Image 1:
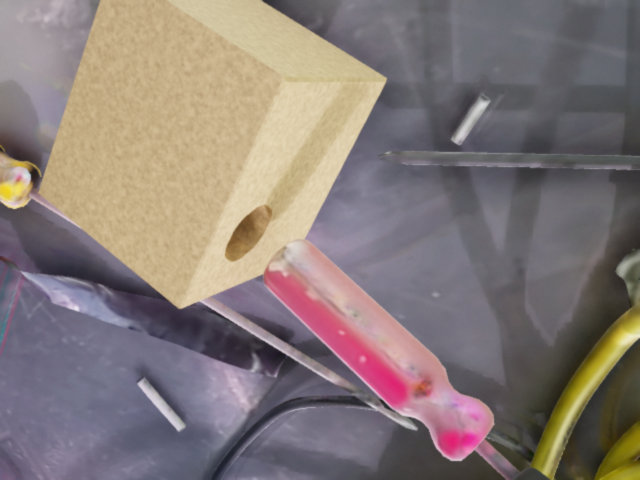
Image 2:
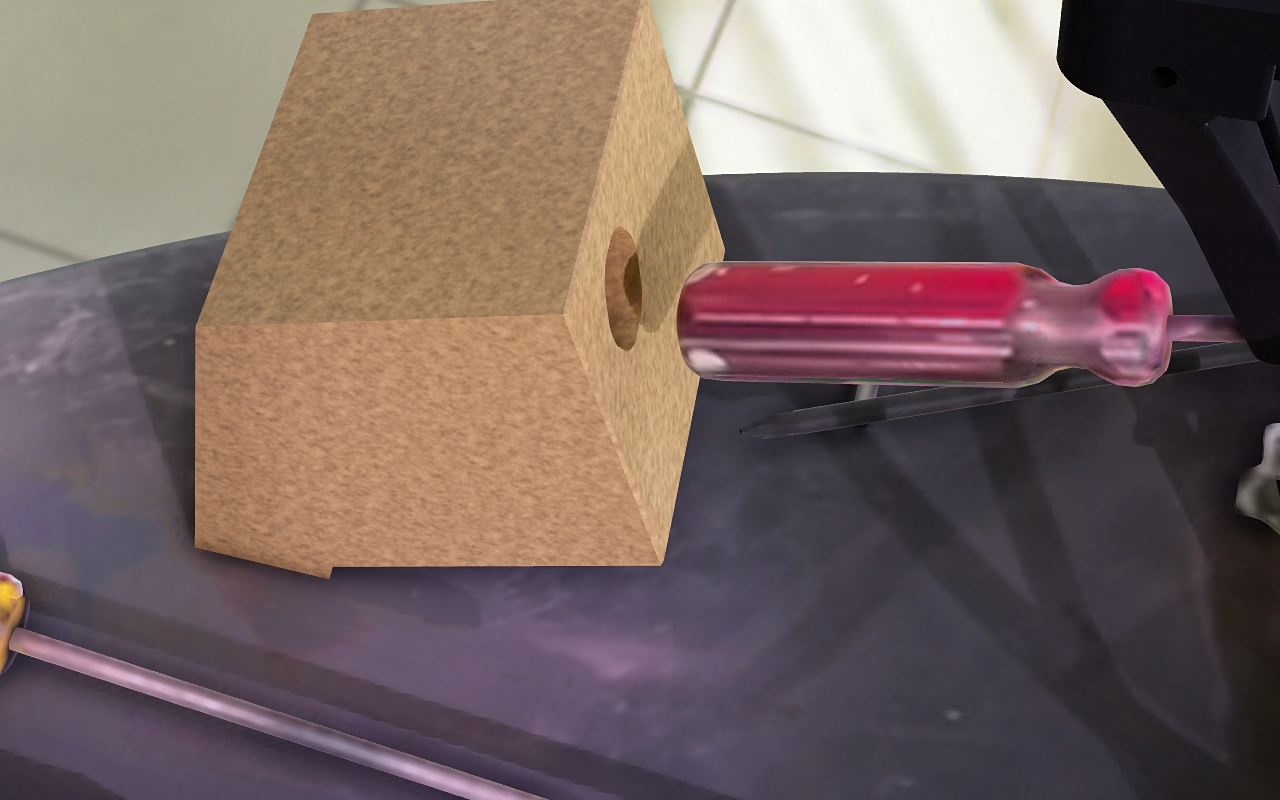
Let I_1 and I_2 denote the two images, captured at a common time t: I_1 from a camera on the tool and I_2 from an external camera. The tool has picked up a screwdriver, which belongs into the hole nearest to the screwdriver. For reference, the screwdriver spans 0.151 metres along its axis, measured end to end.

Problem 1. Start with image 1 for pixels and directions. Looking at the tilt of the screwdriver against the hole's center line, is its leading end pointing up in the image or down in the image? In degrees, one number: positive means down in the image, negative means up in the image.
-6
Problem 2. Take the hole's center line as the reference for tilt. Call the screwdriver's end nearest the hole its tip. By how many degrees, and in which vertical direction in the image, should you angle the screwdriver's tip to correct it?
6° down
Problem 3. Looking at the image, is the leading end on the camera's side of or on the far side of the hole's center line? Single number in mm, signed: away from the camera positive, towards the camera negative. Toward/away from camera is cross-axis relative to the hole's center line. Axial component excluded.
5.0
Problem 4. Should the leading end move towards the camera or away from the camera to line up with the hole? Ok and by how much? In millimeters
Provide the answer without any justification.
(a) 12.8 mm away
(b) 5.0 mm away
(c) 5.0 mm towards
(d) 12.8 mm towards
c
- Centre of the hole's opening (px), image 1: (249,233)
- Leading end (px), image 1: (278,255)
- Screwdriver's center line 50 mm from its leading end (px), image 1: (422,390)
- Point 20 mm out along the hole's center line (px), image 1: (308,278)
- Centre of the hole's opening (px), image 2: (623,289)
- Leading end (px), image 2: (683,320)
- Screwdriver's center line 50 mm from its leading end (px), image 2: (1035,326)
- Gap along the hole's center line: 8.2 mm
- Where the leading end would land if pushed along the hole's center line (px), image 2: (628,322)
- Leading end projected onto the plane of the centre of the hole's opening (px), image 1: (254,237)
